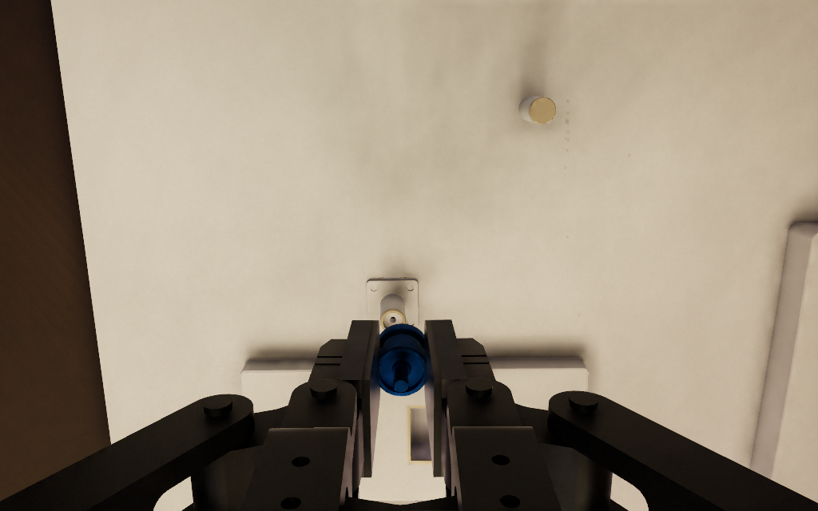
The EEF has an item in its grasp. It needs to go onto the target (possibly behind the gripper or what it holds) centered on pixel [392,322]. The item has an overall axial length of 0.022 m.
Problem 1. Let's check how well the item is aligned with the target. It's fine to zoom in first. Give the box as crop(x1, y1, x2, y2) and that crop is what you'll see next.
crop(320, 270, 480, 430)
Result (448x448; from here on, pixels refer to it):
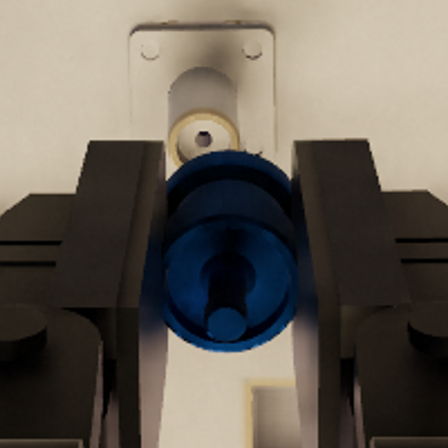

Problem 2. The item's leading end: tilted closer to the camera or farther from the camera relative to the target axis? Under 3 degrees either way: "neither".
neither

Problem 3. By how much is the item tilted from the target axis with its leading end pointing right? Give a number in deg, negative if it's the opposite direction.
+1

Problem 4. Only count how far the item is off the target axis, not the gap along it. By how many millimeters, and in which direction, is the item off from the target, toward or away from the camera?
3.2 mm toward the camera

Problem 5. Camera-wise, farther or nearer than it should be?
Nearer

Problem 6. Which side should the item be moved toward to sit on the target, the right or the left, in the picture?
left

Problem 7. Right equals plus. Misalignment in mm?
2.9 mm
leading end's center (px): [230, 214]
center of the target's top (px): [203, 146]
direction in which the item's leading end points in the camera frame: [0.00, -0.28, 0.96]
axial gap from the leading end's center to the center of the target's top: 26.2 mm
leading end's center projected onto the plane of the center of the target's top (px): [229, 119]
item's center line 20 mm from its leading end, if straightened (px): [230, 308]
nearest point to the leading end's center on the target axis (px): [199, 244]
